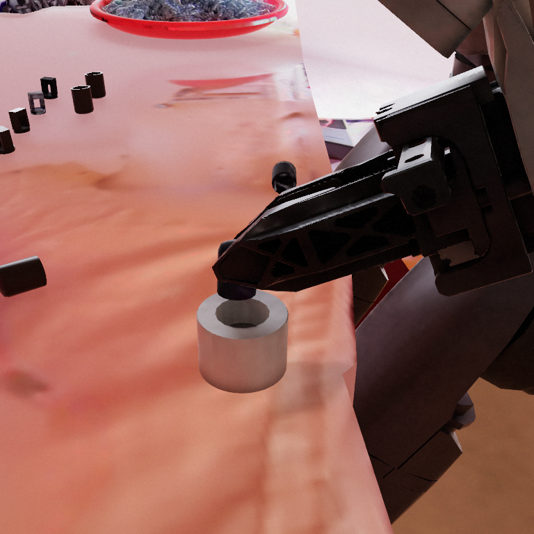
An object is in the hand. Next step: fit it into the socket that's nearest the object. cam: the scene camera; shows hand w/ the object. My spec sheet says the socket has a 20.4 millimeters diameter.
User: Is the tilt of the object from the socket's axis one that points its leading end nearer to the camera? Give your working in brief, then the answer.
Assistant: Leading end at [236, 291]
10 mm back along its center line: [237, 267]
If it were straight, that would be at [236, 269]
The difference has a component of 1.7 px further from the camera
At about 1.38 px/mm, that's 1.7 / 1.38 = 1.2 mm
Its top leans asin(1.2 / 10) = 7° that way, so its leading end points nearer to the camera
Answer: yes
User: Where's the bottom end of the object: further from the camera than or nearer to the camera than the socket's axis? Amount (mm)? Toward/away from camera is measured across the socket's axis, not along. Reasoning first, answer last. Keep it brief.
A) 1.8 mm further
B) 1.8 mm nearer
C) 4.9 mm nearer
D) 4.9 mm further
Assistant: Leading end at [236, 291], socket at [242, 312]
Gap along the axis ≈ 8.1 mm
Pushed straight in, it lands at [236, 309]
Its miss has a component of 2.6 px further from the camera
Scale that way ≈ 1.47 px/mm
Offset = 2.6 / 1.47 = 1.8 mm
Answer: A
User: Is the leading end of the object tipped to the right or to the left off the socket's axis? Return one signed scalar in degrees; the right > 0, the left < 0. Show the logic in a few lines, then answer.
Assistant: Leading end at [236, 291]
10 mm back along its center line: [237, 267]
If it were straight, that would be at [236, 269]
The difference has a component of 1.1 px to the right
At about 2.71 px/mm, that's 1.1 / 2.71 = 0.4 mm
Its top leans asin(0.4 / 10) = 2° that way, so its leading end points to the left
Answer: -2
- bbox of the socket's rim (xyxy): [215, 297, 269, 328]
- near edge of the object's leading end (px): [236, 300]
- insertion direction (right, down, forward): [-0.01, 0.86, 0.51]
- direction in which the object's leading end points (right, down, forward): [-0.05, 0.92, 0.40]
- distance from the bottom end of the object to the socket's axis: 2.8 mm
